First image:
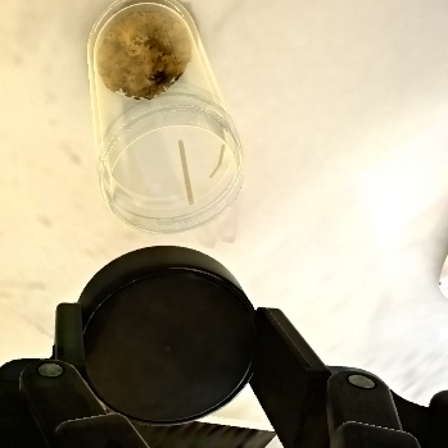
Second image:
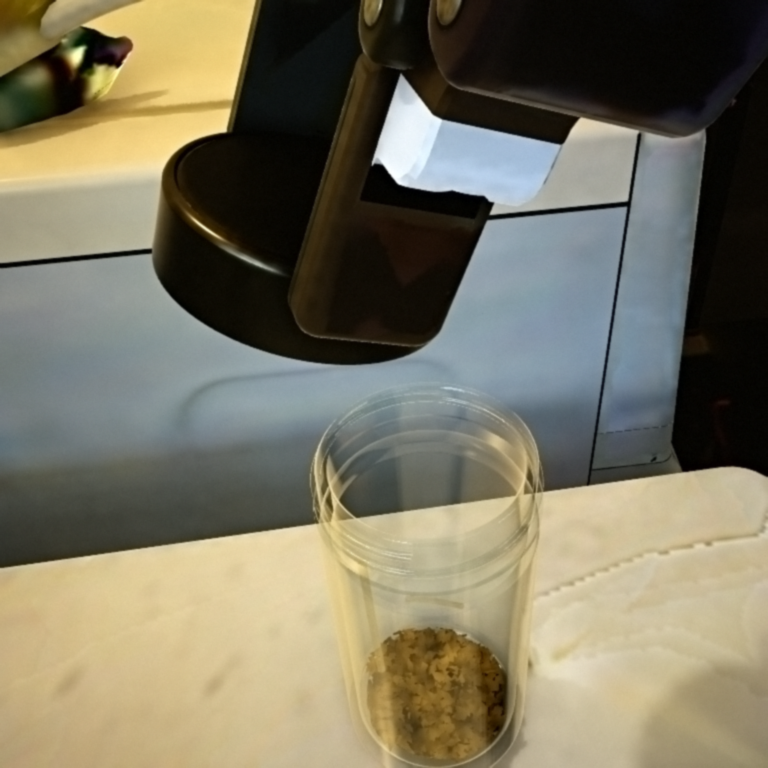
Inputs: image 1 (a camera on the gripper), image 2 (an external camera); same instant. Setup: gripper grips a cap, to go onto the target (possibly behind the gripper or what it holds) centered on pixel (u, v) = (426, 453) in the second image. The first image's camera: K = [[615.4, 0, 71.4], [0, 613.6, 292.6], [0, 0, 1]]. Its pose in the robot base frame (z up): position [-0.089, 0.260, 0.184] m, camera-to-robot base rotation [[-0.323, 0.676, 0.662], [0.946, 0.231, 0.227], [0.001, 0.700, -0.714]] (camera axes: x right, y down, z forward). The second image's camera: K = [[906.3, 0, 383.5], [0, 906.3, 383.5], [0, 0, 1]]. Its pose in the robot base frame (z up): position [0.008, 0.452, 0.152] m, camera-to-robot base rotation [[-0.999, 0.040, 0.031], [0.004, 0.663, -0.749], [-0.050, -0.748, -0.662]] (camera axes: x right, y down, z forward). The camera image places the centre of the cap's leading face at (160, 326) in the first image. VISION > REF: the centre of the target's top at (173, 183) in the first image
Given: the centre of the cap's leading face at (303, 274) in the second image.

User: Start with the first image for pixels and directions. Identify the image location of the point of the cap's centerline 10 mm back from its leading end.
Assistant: (165, 344)

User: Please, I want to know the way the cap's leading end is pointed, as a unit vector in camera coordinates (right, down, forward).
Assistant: [-0.01, -0.43, 0.90]

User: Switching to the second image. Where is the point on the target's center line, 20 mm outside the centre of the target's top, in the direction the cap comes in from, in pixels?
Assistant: (424, 378)

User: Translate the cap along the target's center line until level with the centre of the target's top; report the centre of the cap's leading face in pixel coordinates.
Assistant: (327, 456)

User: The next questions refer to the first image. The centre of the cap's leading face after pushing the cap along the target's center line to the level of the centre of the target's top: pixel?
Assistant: (146, 230)

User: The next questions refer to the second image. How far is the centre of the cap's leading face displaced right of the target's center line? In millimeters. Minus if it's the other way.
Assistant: -19.7

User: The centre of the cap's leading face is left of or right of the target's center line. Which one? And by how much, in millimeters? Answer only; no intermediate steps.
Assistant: 19.7 mm left

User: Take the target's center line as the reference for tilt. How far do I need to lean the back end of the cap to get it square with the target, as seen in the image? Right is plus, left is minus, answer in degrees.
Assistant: -18°

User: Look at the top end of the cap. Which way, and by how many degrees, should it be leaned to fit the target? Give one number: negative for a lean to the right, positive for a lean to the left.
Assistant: +18°

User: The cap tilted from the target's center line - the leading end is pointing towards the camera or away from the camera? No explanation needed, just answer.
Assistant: Towards

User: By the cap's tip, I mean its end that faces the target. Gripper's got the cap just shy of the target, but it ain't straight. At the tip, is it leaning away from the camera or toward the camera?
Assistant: Toward

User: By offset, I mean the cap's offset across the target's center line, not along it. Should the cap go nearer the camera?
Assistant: Yes

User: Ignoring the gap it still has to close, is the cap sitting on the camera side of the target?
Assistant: No

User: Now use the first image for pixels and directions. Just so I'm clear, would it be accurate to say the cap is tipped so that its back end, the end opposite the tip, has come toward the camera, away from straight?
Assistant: Yes

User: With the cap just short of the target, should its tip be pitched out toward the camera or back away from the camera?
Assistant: Out toward the camera
